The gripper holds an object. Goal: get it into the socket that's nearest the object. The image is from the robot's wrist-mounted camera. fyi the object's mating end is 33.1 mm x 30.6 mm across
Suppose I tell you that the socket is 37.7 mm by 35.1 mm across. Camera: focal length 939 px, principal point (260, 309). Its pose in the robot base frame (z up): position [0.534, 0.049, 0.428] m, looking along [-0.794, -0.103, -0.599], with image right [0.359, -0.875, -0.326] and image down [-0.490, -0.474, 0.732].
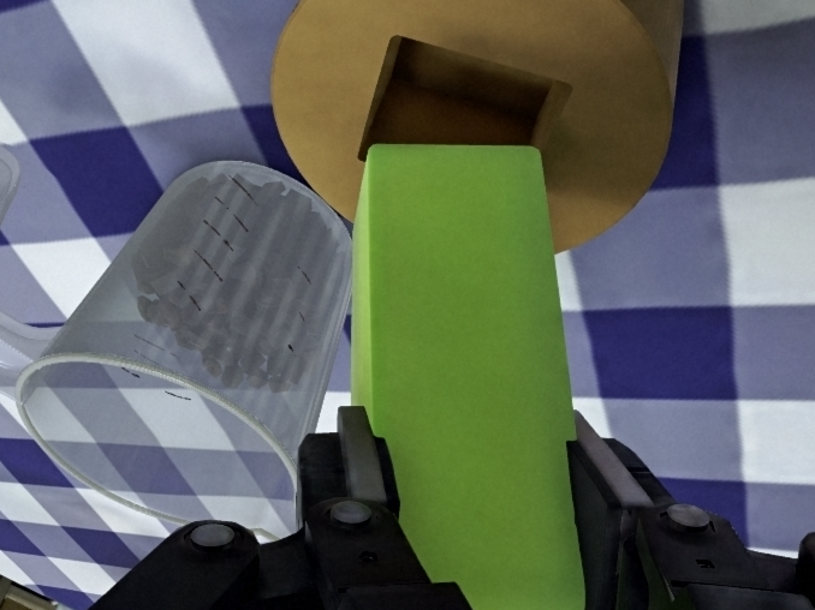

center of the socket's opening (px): (456, 125)
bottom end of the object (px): (440, 182)
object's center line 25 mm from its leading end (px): (447, 295)
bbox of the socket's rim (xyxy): [356, 30, 574, 209]
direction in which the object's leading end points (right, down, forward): [0.02, -0.91, 0.42]
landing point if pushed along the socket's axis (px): (457, 127)
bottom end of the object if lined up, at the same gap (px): (438, 180)

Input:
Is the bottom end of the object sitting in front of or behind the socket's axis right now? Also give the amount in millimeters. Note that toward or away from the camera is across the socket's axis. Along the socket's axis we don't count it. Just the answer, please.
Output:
0 mm

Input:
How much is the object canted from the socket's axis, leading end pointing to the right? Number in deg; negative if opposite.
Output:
-18

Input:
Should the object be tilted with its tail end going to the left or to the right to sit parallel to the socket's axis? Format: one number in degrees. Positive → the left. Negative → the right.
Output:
18

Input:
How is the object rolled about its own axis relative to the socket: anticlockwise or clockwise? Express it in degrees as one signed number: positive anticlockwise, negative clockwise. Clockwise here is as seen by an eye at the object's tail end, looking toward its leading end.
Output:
3

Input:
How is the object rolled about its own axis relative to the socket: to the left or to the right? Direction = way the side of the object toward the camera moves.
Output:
left

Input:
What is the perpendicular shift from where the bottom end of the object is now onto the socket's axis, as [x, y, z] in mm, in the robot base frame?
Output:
[0.3, 0.5, 0.0]

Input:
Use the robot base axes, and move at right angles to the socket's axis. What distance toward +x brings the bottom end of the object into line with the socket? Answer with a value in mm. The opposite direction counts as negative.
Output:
0

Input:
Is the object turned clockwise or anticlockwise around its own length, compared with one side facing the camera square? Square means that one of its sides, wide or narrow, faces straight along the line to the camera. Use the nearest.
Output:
clockwise

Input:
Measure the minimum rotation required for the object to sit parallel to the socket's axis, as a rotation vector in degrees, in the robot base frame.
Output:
[-22, 7, 0]

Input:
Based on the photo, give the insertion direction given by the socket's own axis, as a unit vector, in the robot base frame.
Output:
[0.00, 0.00, -1.00]

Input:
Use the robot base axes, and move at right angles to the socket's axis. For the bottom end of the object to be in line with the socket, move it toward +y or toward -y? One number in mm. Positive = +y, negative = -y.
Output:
0

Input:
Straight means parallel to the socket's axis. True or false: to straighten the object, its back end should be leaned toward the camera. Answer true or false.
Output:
true

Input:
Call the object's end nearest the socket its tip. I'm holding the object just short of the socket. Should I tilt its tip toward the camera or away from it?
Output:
Away from the camera.
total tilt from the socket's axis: 23°
